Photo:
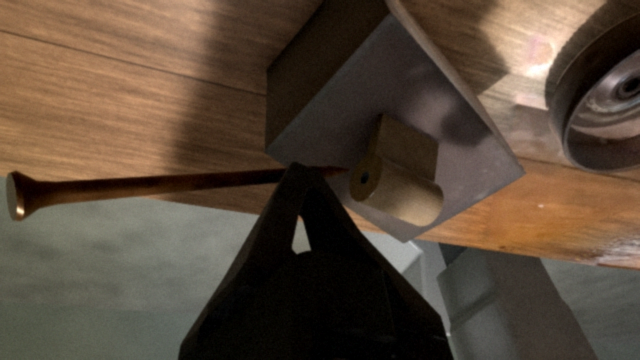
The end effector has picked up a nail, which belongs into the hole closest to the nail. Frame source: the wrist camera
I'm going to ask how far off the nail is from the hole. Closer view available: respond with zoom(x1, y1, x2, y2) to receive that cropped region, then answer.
zoom(300, 110, 400, 210)
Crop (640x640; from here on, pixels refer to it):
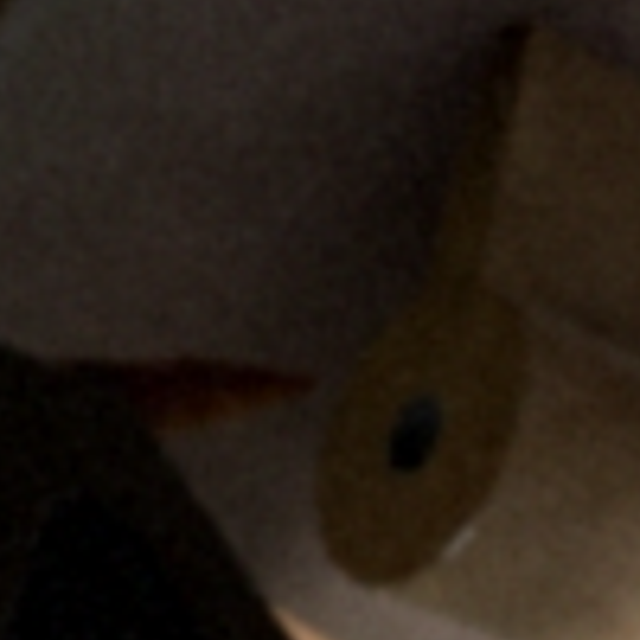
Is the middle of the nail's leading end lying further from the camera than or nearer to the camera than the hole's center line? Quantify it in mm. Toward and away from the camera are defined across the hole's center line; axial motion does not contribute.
Nearer, 2.4 mm
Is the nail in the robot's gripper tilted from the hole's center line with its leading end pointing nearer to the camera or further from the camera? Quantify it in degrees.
Further, 25°
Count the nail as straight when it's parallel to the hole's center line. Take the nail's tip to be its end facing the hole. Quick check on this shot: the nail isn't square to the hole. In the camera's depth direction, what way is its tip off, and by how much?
Away from the camera, 25°
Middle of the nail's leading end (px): (308, 383)
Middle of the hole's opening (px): (414, 434)
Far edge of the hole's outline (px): (394, 425)
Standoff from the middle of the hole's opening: 12.2 mm
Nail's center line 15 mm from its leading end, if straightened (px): (146, 313)
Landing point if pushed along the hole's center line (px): (431, 437)
